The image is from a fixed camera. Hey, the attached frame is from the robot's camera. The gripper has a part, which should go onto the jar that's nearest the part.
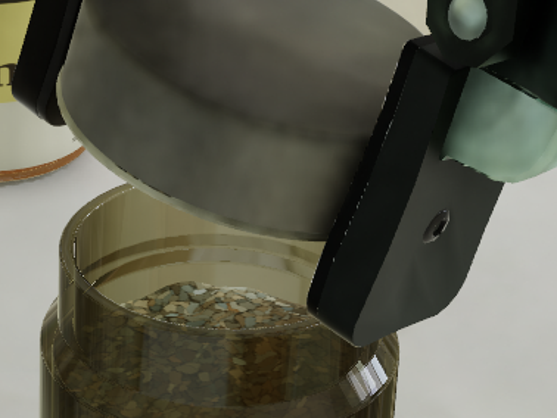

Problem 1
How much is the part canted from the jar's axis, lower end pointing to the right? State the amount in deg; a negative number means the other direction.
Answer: -13
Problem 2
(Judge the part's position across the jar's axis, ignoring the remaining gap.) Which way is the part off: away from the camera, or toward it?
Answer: away
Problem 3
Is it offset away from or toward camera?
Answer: Away
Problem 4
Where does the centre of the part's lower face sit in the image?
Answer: (242,134)
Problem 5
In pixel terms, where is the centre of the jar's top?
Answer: (223,247)
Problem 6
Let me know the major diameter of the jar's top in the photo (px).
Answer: 330 px
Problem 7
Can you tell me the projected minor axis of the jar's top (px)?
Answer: 166 px
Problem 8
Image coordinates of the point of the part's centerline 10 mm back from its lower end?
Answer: (266,61)
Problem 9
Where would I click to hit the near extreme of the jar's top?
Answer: (219,336)
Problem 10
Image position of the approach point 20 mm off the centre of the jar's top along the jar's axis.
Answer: (230,97)
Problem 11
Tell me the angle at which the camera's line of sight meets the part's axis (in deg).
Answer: 63°
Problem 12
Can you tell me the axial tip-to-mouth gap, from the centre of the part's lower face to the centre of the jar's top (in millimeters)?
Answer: 13.0 mm
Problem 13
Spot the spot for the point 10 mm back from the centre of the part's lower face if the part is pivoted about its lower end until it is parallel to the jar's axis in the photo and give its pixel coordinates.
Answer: (246,58)
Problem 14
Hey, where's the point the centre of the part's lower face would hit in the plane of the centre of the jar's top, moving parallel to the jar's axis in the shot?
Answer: (237,230)
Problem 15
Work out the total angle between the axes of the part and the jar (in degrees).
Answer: 13°
